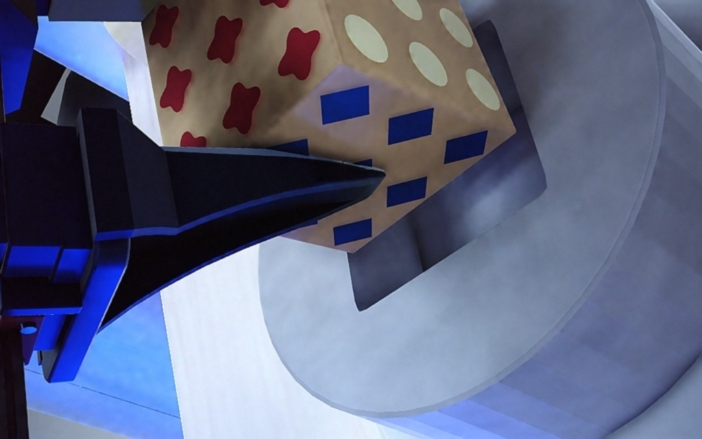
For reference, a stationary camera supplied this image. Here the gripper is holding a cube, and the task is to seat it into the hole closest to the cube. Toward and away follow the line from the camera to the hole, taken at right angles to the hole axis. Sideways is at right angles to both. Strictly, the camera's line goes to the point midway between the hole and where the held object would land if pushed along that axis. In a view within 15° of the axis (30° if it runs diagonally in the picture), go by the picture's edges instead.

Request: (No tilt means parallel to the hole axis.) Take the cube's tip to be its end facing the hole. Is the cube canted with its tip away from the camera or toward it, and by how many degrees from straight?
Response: Tip away from the camera, 8.7°
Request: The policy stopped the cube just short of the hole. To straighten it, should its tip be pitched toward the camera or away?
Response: Its tip should be pitched toward the camera.
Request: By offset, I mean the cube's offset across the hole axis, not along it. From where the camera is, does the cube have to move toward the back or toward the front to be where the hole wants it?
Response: front
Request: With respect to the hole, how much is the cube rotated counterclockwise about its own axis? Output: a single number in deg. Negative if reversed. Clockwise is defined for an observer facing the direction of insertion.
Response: -0.9
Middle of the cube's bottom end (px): [399, 109]
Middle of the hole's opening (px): [424, 162]
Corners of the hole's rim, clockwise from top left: [329, 143], [490, 13], [552, 187], [357, 316]
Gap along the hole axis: 6 mm
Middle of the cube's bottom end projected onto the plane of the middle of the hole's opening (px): [415, 120]
